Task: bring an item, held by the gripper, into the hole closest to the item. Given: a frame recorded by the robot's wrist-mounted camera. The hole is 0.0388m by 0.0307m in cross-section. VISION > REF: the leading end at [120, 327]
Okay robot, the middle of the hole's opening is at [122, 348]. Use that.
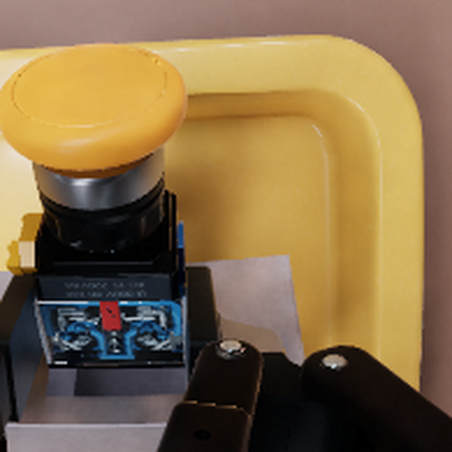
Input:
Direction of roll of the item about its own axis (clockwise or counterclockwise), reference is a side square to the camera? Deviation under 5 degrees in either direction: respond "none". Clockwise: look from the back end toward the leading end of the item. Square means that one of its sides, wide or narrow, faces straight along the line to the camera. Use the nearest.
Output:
Clockwise
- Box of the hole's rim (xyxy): [45, 301, 195, 397]
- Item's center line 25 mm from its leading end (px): [111, 264]
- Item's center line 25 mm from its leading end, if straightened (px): [104, 266]
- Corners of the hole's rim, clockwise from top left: [59, 308], [193, 301], [195, 393], [45, 397]
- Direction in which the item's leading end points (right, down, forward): [0.05, 0.85, 0.52]
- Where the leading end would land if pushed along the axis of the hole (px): [122, 336]
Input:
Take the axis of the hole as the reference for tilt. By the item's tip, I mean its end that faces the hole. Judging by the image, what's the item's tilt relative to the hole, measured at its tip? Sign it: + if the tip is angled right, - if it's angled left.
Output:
-4°
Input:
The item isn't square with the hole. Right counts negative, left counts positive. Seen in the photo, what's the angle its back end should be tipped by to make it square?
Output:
4°
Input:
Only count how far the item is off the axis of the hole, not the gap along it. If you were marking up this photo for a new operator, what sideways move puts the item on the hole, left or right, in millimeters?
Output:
Left, 1.0 mm
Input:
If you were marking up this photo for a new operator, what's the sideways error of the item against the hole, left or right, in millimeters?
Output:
Right, 1.0 mm
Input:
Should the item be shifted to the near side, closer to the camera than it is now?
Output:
Yes
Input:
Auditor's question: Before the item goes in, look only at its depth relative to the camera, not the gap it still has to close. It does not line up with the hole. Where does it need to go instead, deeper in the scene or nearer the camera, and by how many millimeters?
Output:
Nearer the camera, 4.3 mm
